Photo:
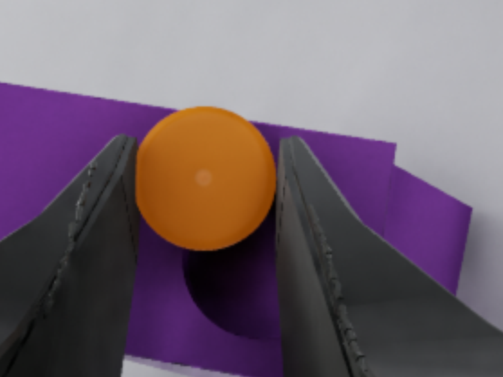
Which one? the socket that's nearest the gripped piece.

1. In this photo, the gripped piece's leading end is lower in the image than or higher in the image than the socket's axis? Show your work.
Leading end at (207, 180), socket at (259, 258)
Gap along the axis ≈ 2.2 mm
Pushed straight in, it lands at (208, 182)
Its miss has a component of 77.1 px toward the top of the picture
Scale that way ≈ 6.52 px/mm
Offset = 77.1 / 6.52 = 11.8 mm
Answer: Higher
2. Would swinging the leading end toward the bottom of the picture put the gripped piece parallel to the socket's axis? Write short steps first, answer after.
Leading end at (207, 180)
10 mm back along its center line: (203, 177)
If it were straight, that would be at (199, 170)
The difference has a component of 7.0 px toward the bottom of the picture
At about 6.91 px/mm, that's 7.0 / 6.91 = 1.0 mm
Its back end leans asin(1.0 / 10) = 6° that way, so its leading end points toward the top of the picture
Answer: Yes
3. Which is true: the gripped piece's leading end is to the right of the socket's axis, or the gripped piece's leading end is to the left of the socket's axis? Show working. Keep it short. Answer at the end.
Leading end at (207, 180), socket at (259, 258)
Gap along the axis ≈ 2.2 mm
Pushed straight in, it lands at (208, 182)
Its miss has a component of 50.9 px to the left
Scale that way ≈ 6.47 px/mm
Offset = 50.9 / 6.47 = 7.9 mm
Answer: Left
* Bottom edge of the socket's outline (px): (260, 339)
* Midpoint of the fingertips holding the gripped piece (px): (205, 127)
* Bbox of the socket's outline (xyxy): [182, 181, 337, 338]
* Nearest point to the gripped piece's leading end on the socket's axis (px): (258, 257)
